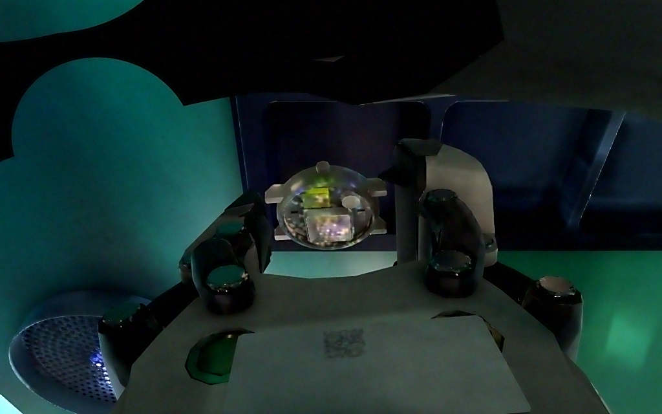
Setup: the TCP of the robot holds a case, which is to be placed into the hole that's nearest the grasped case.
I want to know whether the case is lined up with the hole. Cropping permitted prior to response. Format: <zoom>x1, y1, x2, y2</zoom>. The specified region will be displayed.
<zoom>190, 40, 530, 380</zoom>
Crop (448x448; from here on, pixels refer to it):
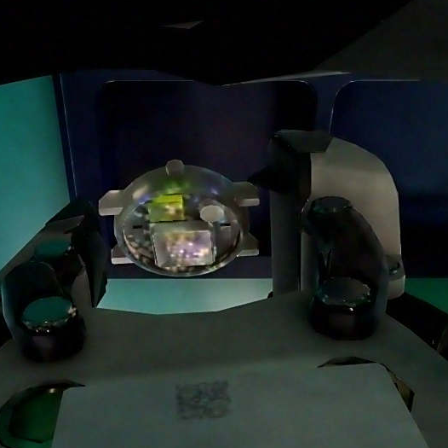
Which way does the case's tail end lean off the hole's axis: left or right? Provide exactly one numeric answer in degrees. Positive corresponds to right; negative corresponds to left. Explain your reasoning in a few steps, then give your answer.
Leading end at (181, 210)
10 mm back along its center line: (181, 236)
If it were straight, that would be at (181, 232)
The difference has a component of 0.3 px right
At about 3.69 px/mm, that's 0.3 / 3.69 = 0.1 mm
Its tail end leans asin(0.1 / 10) = 1° that way, so its leading end points left
=> 1
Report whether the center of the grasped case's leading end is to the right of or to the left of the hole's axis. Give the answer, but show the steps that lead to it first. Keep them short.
Leading end at (181, 210), hole at (204, 177)
Gap along the axis ≈ 17.1 mm
Pushed straight in, it lands at (181, 176)
Its miss has a component of 22.5 px left
Scale that way ≈ 3.28 px/mm
Offset = 22.5 / 3.28 = 6.9 mm
=> Left
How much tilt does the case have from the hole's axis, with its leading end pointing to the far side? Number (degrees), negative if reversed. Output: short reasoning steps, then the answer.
If it were straight, the case would be seen about 37° from end-on
It's seen about 45° from end-on
Its tail end leans 45 - 37 = 8° to the far side, so its leading end points to the near side
=> -8
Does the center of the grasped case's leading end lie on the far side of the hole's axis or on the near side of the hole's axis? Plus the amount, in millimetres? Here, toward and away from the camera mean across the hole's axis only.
0.3 mm to the near side
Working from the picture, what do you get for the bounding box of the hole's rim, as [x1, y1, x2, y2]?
[93, 80, 319, 255]
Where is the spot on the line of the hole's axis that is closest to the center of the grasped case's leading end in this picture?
(205, 210)
